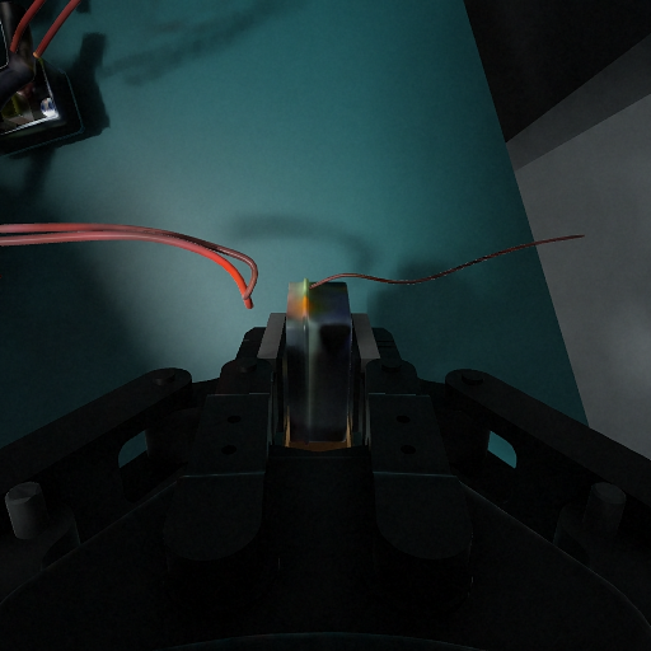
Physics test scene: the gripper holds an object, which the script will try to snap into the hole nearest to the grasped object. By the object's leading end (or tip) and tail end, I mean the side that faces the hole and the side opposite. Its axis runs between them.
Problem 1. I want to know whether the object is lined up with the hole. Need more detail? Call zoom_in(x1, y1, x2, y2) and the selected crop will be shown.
zoom_in(130, 170, 500, 540)
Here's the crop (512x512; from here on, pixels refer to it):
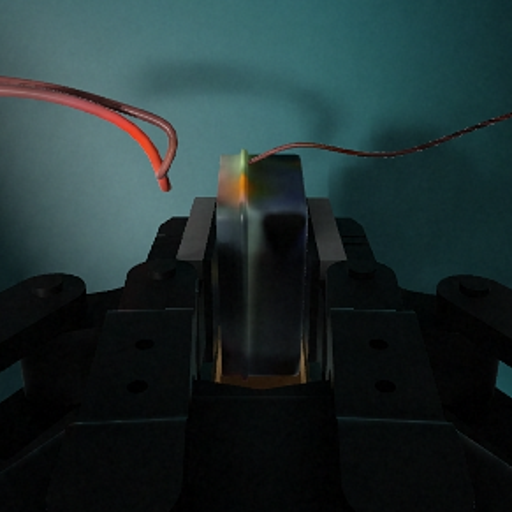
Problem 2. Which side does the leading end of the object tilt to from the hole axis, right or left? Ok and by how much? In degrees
0°
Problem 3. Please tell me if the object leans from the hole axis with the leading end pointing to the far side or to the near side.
far side
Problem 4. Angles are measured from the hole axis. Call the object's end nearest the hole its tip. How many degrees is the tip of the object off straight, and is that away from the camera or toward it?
8°, away from the camera
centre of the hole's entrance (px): x=260, y=361
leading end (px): x=259, y=344
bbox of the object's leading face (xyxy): [222, 309, 297, 386]
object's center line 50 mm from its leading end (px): x=259, y=165
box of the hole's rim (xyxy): [213, 325, 308, 405]
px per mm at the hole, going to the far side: 2.5
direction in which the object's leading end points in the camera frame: [-0.01, 0.83, 0.55]
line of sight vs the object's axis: 46°
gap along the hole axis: 5 mm
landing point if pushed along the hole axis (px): x=259, y=362
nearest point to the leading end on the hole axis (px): x=260, y=344
